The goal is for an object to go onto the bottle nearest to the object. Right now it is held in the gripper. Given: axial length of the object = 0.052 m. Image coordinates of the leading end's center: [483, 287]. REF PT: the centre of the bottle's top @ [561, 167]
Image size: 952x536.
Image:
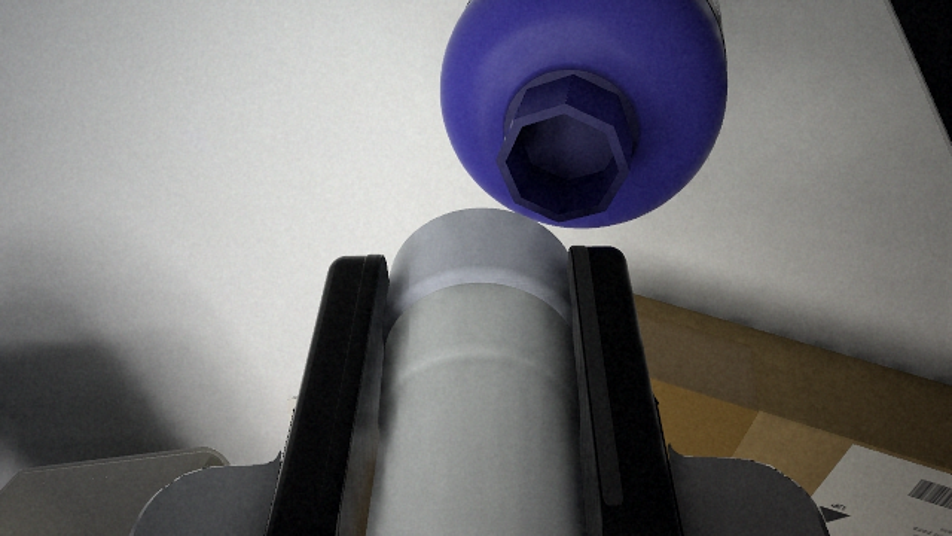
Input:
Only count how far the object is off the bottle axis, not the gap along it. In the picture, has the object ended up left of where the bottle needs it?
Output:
Yes
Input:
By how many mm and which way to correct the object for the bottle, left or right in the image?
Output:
5.8 mm right
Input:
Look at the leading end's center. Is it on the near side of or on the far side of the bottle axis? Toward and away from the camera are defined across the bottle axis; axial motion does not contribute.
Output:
far side
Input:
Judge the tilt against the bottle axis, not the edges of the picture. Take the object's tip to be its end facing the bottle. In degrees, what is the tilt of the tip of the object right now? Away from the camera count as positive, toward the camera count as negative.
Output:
+5.6°
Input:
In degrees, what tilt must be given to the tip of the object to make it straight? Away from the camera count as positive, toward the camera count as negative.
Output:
-5.6°
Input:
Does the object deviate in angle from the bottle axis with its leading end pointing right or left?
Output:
left
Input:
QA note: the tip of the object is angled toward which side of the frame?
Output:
Left
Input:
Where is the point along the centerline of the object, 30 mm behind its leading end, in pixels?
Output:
[478, 459]
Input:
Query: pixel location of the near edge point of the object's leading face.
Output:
[503, 207]
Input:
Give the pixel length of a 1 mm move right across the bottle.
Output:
6.7
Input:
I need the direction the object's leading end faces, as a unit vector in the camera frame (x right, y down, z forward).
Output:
[0.02, -0.55, 0.83]
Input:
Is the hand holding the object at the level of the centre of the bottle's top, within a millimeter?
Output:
no
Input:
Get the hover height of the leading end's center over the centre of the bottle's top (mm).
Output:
21.3 mm
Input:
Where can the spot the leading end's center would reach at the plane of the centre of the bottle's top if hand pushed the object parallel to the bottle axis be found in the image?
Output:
[511, 204]
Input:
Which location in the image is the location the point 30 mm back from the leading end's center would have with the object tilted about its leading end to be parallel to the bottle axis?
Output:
[423, 465]
